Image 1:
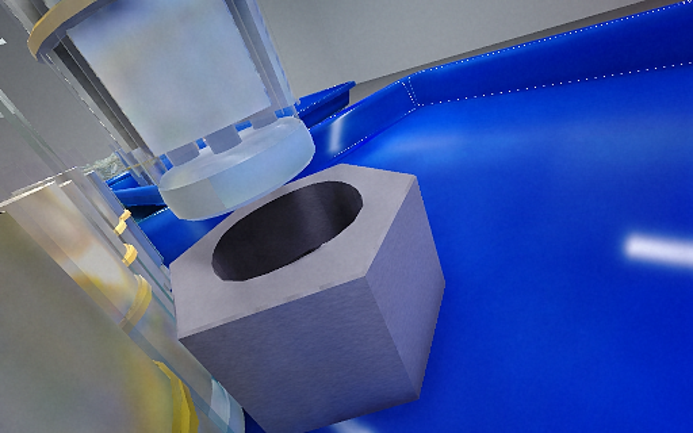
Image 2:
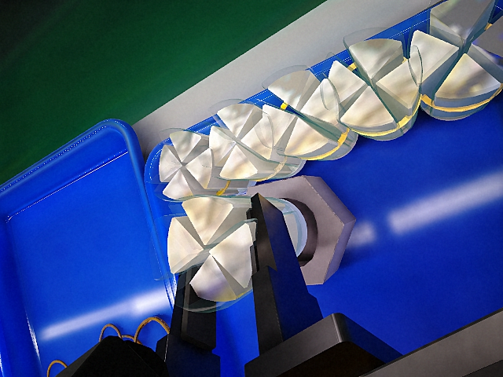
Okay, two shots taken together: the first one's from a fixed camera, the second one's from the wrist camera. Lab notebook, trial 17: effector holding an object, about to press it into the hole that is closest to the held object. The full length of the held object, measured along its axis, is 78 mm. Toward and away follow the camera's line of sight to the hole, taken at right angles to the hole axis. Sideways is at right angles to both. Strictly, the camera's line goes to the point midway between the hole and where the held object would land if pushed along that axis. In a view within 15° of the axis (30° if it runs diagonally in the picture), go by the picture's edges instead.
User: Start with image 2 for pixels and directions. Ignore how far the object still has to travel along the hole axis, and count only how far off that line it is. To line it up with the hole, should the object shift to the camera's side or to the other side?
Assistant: the other side

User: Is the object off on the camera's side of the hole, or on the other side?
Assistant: the camera's side

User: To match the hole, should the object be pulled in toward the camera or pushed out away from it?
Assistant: Pushed out

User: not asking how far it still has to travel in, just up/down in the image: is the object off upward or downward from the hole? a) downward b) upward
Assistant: b
